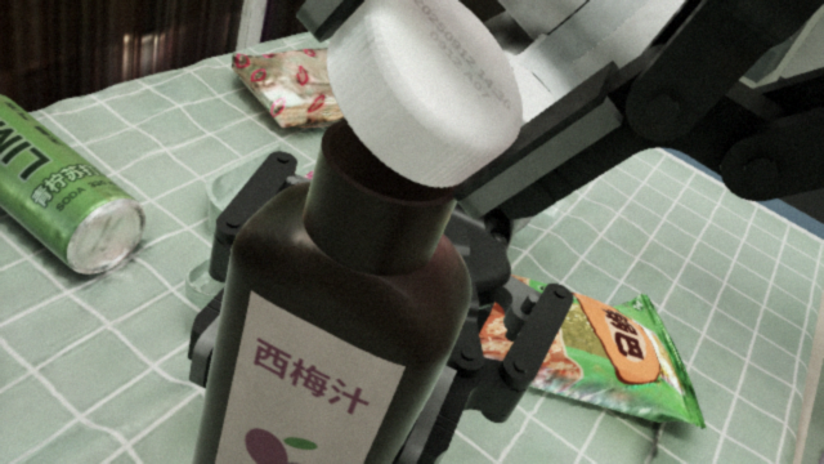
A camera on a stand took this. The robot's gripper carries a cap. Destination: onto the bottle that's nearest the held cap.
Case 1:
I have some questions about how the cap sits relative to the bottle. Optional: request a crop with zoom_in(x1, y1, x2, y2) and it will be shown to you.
zoom_in(210, 0, 560, 350)
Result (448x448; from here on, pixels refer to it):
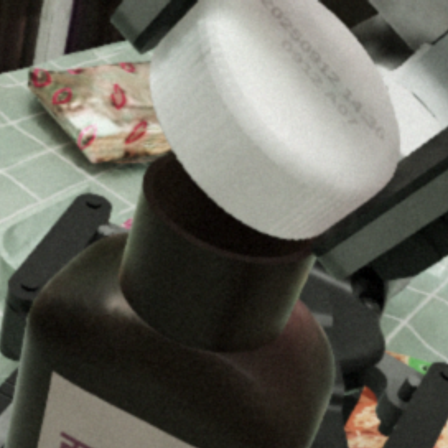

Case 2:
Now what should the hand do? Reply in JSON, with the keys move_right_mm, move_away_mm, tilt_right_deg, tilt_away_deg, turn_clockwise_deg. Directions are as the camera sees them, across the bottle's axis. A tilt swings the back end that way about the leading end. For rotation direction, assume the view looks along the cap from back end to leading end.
{"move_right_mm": 1.4, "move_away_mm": 2.4, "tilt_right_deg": -25, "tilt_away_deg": 11, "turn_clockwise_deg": 0}
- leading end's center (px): [251, 131]
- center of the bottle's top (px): [236, 202]
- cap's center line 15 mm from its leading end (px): [312, 78]
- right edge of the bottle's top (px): [326, 233]
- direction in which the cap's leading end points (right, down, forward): [-0.64, 0.43, 0.64]
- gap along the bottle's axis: 16 mm
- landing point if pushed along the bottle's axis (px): [226, 206]
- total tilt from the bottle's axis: 27°
